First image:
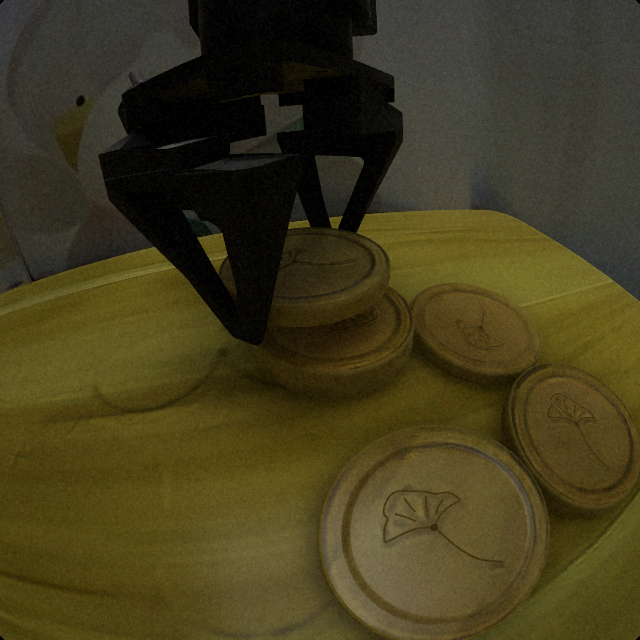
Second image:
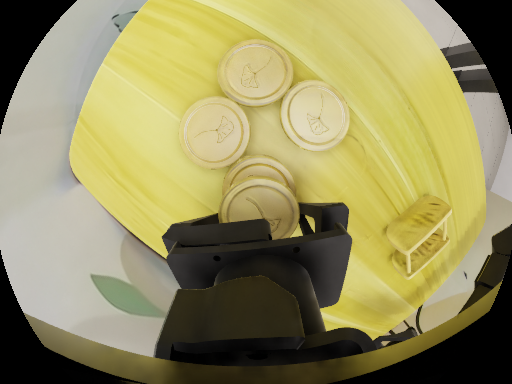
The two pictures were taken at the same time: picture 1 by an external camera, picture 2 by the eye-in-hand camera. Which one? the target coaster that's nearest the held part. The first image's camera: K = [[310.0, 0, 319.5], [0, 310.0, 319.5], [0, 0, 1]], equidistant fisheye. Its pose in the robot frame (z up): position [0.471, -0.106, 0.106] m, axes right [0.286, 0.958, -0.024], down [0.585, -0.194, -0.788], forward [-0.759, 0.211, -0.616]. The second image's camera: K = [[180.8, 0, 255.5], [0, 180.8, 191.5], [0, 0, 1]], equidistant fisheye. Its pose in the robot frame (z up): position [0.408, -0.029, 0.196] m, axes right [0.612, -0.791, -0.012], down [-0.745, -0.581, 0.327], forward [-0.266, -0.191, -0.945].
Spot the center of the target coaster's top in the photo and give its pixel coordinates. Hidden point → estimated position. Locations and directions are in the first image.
(331, 310)
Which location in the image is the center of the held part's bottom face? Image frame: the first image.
(304, 274)
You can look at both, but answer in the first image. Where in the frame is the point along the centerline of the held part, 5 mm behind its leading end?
(304, 265)
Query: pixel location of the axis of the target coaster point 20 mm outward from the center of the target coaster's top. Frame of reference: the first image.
(331, 274)
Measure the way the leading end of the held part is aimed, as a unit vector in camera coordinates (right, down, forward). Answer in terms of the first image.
[0.04, 0.78, 0.62]
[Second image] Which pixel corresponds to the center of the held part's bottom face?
(259, 213)
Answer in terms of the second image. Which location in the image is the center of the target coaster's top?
(259, 194)
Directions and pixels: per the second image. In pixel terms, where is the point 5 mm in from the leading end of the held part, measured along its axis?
(259, 215)
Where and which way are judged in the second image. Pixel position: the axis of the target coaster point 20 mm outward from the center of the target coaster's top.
(259, 201)
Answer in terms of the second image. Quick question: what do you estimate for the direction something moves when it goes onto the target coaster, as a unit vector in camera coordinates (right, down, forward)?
[0.01, -0.33, 0.94]
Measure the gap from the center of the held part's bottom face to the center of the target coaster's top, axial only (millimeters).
15 mm
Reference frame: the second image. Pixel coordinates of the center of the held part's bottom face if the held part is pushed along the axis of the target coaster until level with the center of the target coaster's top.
(259, 207)
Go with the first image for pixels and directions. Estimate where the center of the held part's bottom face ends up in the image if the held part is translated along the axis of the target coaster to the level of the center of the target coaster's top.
(306, 300)
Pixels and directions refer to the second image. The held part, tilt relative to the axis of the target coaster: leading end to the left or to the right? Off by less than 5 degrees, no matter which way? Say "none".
none
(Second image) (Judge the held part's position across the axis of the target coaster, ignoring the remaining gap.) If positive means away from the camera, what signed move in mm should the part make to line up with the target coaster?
-15 mm
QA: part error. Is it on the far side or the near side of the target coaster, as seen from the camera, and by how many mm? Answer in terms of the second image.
Far side, 15 mm
